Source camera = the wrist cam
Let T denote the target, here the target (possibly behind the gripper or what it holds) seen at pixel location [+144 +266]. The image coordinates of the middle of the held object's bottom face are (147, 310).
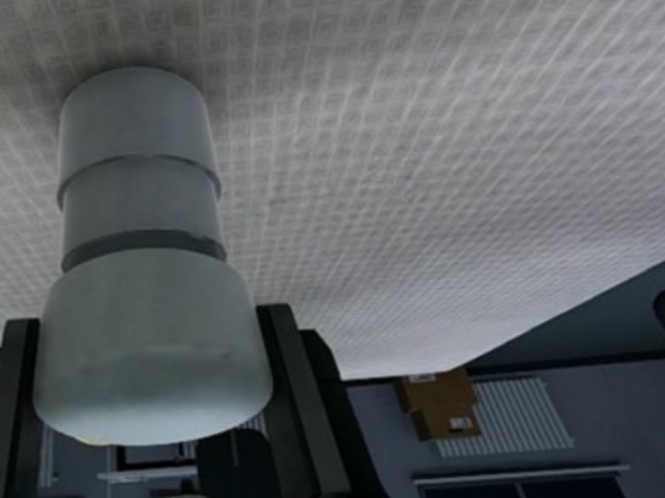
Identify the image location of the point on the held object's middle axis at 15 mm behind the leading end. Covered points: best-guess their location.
(151, 371)

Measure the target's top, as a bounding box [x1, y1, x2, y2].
[61, 229, 226, 294]

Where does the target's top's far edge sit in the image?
(146, 294)

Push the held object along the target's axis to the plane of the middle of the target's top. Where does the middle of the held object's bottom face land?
(143, 259)

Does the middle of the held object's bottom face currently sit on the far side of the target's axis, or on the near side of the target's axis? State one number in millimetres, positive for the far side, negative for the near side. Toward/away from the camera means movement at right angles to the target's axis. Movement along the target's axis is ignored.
-5

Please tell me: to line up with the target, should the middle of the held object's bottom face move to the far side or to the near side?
far side

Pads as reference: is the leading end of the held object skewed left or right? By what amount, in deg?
0 deg

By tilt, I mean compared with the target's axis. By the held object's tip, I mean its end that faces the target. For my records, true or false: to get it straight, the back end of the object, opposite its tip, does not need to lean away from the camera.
False
